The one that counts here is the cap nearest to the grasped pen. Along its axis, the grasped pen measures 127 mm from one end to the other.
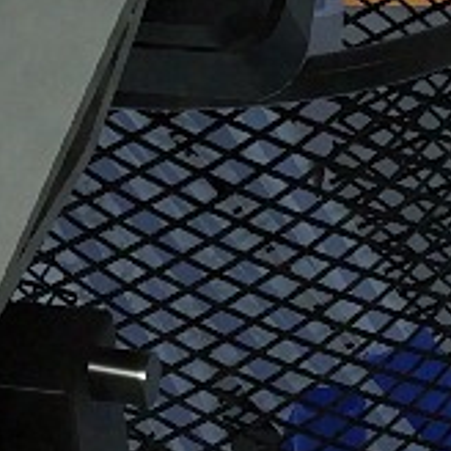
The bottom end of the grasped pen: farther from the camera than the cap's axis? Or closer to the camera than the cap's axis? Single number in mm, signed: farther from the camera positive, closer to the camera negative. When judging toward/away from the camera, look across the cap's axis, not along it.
5.4
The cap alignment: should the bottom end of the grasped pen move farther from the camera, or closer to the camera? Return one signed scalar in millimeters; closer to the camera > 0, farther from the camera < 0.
5.4
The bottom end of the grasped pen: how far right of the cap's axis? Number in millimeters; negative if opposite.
-0.4
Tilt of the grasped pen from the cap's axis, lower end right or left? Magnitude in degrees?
1.0 deg left
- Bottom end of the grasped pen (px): (318, 196)
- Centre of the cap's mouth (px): (329, 401)
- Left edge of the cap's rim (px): (299, 402)
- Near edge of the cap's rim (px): (330, 415)
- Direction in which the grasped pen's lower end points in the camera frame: [0.00, 0.87, 0.49]
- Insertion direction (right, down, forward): [0.02, 0.86, 0.51]
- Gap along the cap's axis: 26.3 mm
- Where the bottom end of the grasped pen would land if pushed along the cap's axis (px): (325, 382)
